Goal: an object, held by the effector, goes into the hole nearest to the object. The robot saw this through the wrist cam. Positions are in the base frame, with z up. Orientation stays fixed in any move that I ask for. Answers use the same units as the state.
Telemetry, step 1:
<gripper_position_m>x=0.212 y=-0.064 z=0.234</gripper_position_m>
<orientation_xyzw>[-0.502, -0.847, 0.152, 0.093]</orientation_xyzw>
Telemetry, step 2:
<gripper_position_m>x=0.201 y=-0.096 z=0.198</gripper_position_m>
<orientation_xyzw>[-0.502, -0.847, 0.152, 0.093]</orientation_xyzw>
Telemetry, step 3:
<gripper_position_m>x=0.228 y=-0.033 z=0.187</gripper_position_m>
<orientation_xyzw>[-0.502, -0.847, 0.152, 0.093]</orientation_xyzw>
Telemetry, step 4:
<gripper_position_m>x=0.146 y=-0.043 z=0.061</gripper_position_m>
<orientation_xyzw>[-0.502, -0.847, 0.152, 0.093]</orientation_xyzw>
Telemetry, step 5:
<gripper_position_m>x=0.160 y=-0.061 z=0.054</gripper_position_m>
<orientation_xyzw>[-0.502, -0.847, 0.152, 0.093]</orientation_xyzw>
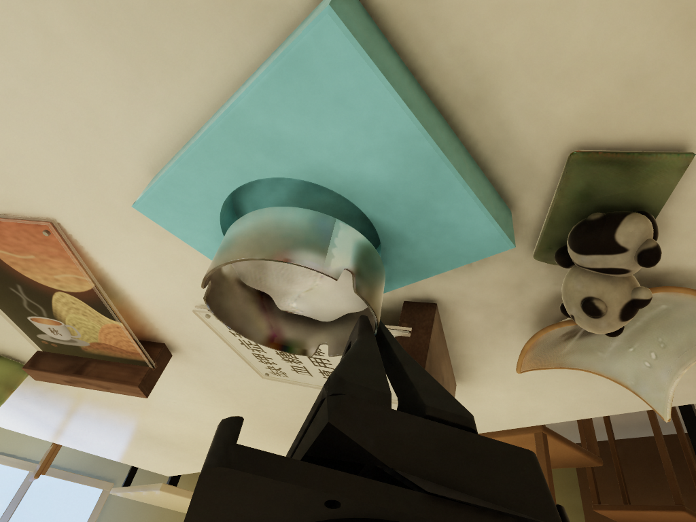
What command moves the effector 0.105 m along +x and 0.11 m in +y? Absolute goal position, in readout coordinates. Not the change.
x=0.265 y=0.049 z=0.054
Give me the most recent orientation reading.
[-0.502, -0.847, 0.152, 0.093]
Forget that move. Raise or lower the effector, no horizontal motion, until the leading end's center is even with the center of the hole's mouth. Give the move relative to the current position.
x=0.000 y=0.000 z=-0.011
